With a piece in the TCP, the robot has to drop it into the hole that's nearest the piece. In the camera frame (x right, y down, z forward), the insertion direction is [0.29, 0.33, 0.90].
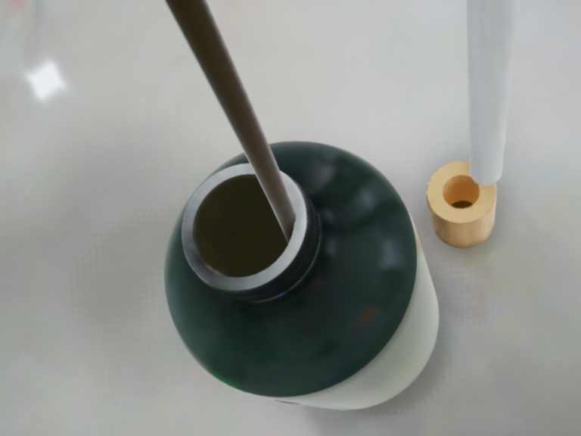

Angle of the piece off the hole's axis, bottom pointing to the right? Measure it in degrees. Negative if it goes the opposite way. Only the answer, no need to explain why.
0

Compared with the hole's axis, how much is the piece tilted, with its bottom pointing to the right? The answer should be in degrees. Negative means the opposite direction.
0

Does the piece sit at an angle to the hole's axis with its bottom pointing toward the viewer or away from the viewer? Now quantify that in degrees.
toward, 1 degree

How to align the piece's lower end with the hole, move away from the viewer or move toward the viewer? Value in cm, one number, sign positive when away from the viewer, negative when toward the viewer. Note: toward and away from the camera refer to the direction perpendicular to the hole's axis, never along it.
0.47
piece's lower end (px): [485, 172]
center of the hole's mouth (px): [460, 191]
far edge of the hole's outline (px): [460, 174]
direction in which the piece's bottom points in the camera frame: [0.29, 0.34, 0.90]
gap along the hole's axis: 2.47 cm
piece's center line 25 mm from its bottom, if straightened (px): [487, 128]
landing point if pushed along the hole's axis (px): [484, 205]
